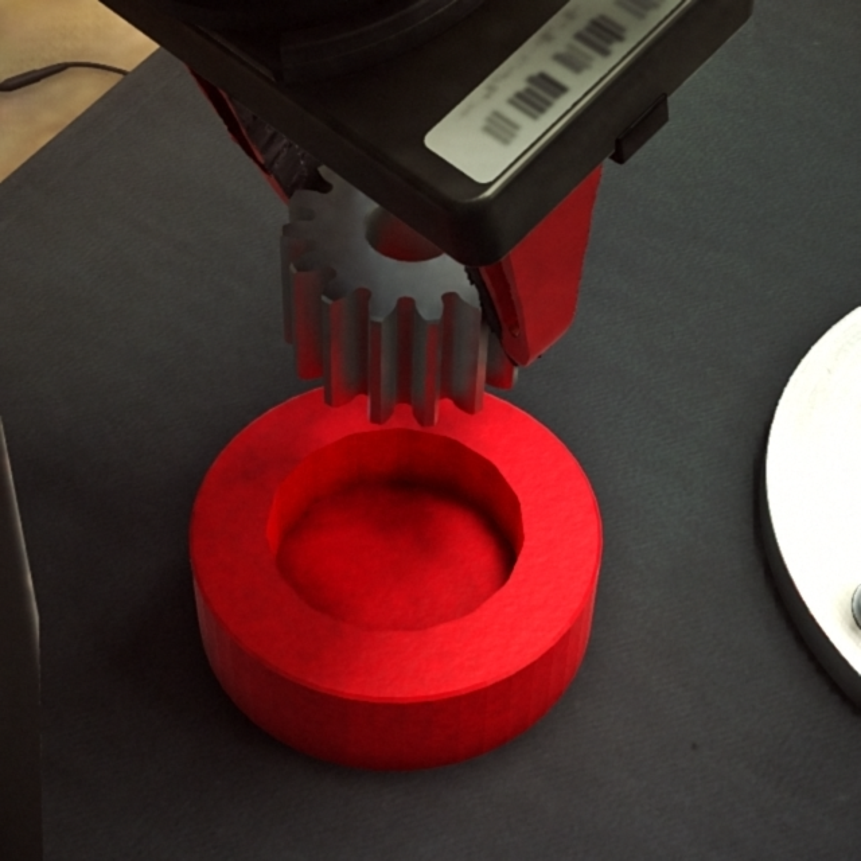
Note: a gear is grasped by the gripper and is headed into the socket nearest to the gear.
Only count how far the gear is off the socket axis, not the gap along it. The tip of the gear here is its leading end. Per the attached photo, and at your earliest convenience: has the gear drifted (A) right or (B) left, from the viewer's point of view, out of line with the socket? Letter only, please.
A
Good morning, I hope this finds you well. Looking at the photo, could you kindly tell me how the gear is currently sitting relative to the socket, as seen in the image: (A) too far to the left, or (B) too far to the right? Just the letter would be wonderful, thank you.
B
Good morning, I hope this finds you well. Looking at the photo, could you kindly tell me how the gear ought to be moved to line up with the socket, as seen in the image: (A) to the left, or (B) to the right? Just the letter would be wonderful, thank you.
A
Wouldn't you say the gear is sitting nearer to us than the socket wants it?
No
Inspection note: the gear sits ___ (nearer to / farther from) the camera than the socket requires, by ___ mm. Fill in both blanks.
Farther from, 20.5 mm
